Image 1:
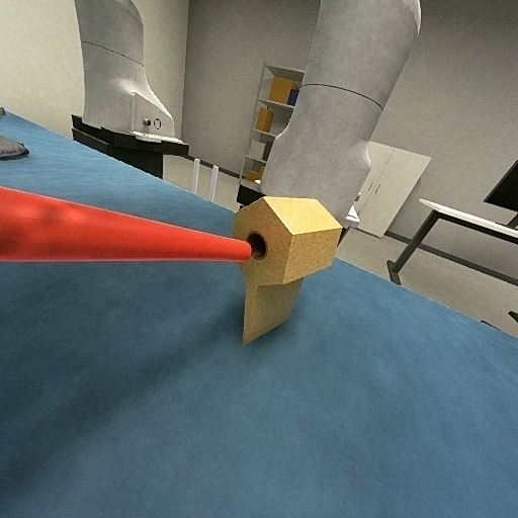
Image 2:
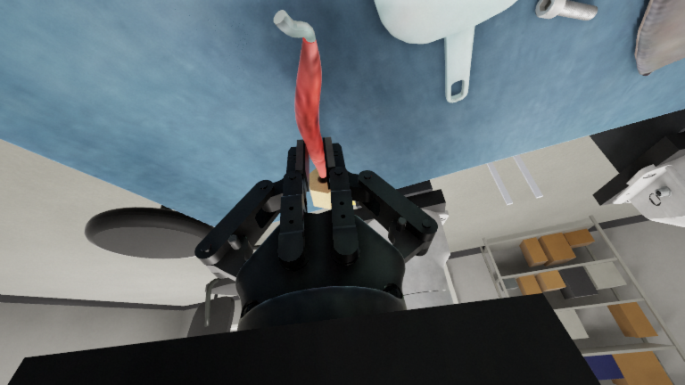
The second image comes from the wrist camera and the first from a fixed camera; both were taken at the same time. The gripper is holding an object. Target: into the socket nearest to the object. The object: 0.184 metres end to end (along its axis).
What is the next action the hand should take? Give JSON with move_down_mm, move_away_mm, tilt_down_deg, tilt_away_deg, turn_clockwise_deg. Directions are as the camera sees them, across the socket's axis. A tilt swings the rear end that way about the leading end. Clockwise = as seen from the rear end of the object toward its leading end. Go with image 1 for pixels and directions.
{"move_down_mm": -1.5, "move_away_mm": -1.0, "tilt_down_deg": 12, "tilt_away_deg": 10, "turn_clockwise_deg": 0}

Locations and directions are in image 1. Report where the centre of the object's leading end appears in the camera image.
[243, 251]

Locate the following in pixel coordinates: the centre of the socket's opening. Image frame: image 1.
[256, 245]

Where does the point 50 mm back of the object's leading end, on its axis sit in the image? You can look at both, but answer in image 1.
[75, 230]

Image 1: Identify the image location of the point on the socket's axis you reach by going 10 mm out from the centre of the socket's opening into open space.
[236, 248]

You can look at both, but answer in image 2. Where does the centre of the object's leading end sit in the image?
[322, 174]

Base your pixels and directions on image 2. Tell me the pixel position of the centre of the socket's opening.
[323, 179]

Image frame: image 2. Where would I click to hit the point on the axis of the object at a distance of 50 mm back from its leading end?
[319, 156]

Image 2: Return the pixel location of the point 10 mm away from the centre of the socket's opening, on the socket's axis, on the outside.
[322, 173]

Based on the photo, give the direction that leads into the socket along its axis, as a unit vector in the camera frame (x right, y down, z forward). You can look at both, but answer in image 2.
[0.00, 0.50, 0.87]

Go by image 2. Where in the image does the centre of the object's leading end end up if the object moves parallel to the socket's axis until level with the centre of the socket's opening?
[323, 177]

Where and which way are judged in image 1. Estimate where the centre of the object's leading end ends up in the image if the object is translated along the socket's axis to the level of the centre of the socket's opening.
[255, 249]
